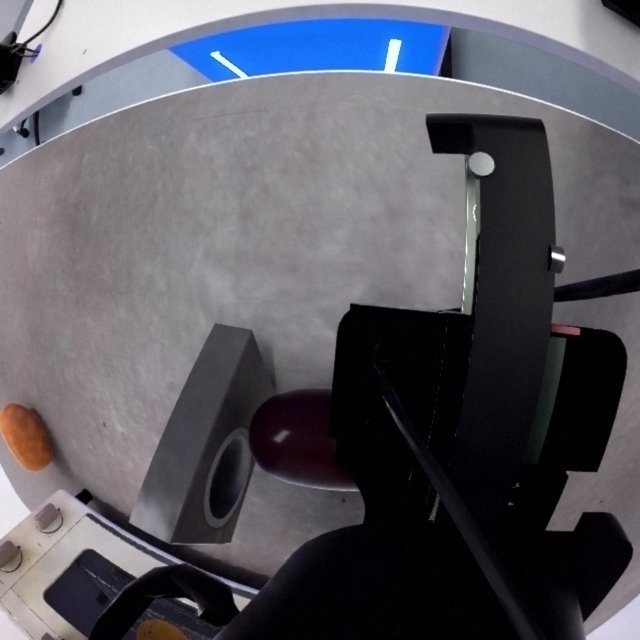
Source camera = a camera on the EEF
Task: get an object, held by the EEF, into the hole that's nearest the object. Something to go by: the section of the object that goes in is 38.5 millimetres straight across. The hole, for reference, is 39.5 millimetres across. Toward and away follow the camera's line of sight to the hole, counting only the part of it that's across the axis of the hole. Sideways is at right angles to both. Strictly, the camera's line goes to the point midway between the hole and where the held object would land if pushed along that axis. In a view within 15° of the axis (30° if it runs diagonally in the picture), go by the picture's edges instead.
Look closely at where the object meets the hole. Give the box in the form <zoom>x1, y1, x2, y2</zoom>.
<zoom>110, 270, 430, 590</zoom>
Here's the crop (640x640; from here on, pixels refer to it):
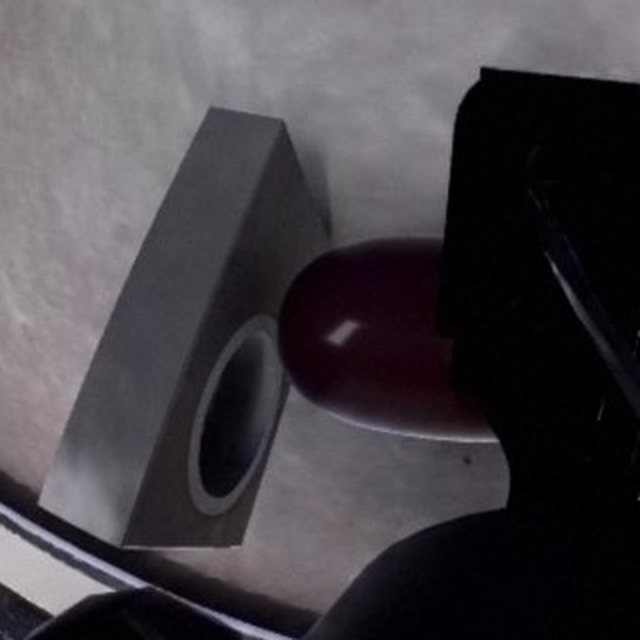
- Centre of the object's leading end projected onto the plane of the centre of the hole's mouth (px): (265, 315)
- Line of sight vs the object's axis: 72 deg
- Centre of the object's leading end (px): (282, 320)
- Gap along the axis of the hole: 4.1 mm
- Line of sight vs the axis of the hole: 70 deg
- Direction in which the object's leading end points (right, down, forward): [-0.99, -0.08, 0.14]
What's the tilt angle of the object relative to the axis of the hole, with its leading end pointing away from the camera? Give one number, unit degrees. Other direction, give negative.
0
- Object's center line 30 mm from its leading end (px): (418, 340)
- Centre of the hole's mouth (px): (241, 416)
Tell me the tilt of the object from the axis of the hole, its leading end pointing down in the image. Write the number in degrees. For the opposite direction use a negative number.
5
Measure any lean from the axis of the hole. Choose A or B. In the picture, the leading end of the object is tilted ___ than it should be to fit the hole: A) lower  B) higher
A
